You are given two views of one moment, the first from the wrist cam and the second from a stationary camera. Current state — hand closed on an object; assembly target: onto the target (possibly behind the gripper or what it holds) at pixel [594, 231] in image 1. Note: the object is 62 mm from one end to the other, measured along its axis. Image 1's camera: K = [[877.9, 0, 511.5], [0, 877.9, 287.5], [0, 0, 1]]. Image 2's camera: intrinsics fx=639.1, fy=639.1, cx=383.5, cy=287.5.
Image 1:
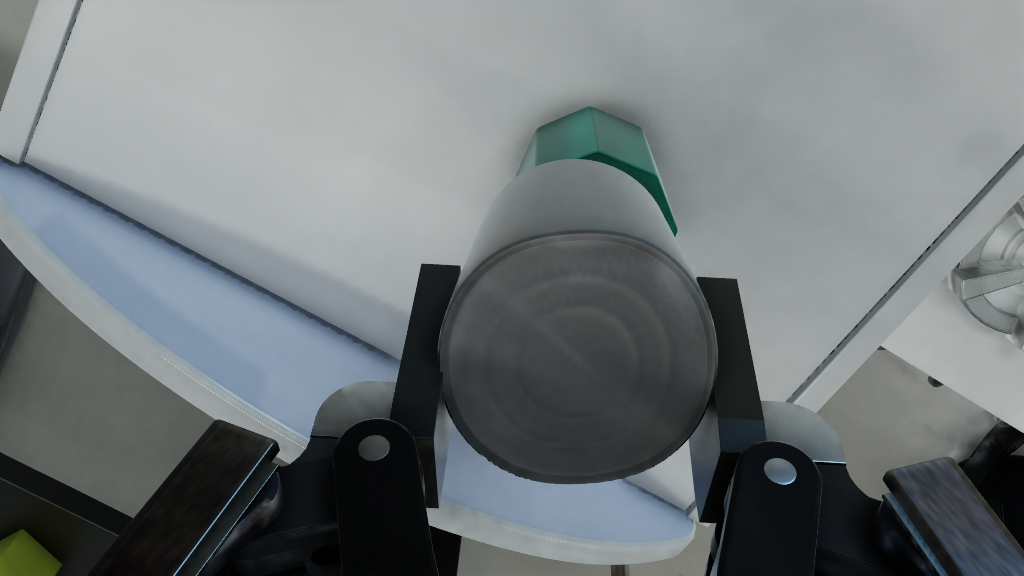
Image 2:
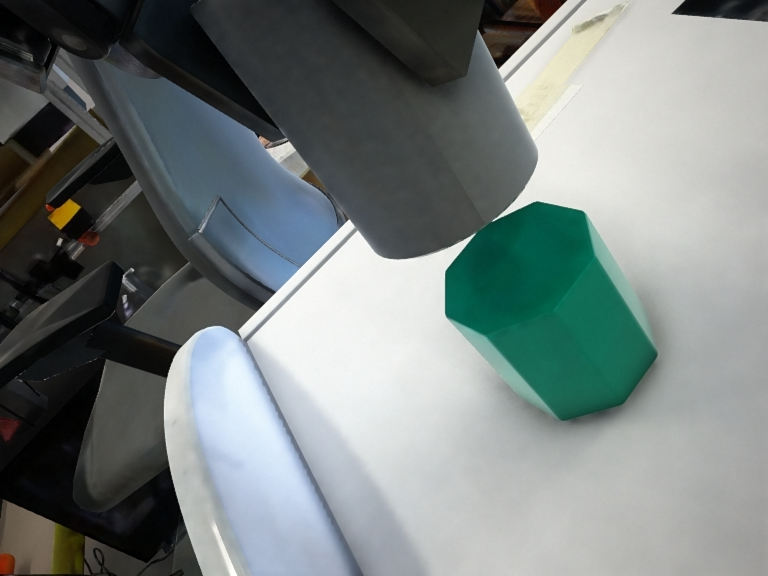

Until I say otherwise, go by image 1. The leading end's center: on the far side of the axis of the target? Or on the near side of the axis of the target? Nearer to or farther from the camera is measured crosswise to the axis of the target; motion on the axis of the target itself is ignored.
Near side
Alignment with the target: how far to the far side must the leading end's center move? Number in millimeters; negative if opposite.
4
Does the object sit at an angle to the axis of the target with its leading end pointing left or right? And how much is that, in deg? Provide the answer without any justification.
Right, 0.3 degrees
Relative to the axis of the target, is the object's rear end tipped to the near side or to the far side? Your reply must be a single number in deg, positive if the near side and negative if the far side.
8.5
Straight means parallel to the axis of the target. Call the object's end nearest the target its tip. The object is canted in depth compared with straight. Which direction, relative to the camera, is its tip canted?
Away from the camera
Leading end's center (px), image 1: (573, 254)
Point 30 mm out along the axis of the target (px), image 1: (600, 287)
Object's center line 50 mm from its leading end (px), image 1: (575, 338)
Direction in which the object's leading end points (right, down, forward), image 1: [0.06, -0.32, 0.95]
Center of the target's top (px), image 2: (512, 263)
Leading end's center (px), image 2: (451, 197)
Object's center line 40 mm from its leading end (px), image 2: (352, 41)
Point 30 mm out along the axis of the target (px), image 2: (444, 175)
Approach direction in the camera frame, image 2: [0.58, 0.59, 0.55]
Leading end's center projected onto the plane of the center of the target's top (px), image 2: (495, 254)
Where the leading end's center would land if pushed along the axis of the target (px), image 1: (570, 218)
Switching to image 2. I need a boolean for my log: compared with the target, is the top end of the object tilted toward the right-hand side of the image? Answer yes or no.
yes
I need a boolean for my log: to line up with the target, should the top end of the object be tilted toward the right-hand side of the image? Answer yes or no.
no
